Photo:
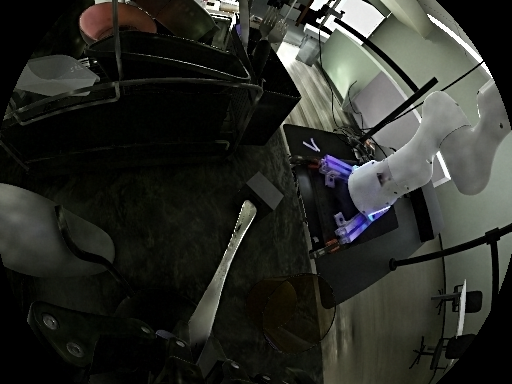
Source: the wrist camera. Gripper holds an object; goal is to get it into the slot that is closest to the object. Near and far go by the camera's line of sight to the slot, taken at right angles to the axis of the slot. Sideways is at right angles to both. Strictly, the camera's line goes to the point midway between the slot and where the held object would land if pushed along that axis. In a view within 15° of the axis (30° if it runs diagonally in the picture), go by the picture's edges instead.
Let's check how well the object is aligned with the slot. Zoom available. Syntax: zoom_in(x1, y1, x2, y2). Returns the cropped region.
zoom_in(180, 160, 280, 260)
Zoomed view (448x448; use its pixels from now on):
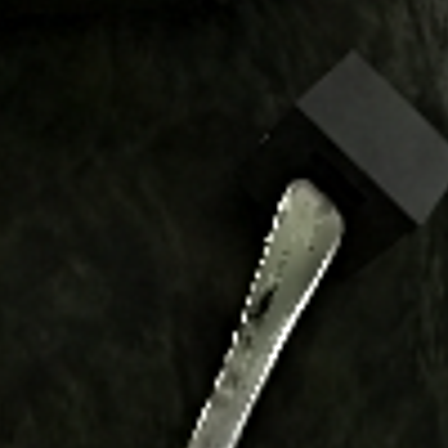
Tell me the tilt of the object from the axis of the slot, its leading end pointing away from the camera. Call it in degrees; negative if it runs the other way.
12
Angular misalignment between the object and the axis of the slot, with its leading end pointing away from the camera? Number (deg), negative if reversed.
12
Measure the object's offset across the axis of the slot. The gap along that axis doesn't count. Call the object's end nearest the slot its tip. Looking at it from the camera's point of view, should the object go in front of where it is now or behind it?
behind
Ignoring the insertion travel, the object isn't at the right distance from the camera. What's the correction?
Move it farther from the camera.
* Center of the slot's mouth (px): [338, 179]
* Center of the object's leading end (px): [321, 195]
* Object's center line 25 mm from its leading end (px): [299, 246]
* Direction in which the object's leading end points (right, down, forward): [0.22, -0.50, 0.84]
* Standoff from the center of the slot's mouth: 12.5 mm
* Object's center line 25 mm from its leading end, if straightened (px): [276, 245]
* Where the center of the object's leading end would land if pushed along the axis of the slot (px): [341, 172]
